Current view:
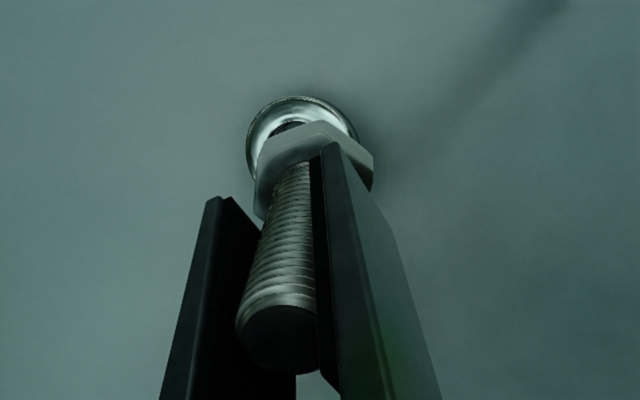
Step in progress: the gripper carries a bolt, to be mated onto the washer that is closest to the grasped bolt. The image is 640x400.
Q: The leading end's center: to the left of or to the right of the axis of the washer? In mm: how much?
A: right, 10 mm
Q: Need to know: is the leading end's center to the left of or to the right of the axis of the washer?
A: right
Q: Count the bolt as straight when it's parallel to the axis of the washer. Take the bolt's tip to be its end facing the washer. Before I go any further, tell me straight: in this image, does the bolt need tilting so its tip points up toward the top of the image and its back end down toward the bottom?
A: No
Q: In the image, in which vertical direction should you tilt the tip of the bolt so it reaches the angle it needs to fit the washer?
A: Down
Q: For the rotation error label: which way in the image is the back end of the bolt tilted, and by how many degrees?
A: Right, 15°
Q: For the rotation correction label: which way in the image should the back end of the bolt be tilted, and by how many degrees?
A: Left, 15°
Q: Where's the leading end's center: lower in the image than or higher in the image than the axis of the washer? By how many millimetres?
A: lower, 1 mm
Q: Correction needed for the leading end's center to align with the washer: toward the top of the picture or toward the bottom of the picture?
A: up
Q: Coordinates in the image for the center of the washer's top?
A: (298, 156)
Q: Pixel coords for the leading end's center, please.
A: (315, 174)
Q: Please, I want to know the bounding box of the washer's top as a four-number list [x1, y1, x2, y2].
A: [244, 96, 356, 212]
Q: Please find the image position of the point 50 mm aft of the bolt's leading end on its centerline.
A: (296, 284)
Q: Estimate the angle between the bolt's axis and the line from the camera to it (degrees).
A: 26°
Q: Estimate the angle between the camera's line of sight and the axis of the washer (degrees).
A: 25°
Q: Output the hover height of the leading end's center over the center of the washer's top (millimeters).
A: 15 mm
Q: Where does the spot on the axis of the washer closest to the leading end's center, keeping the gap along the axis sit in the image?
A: (280, 169)
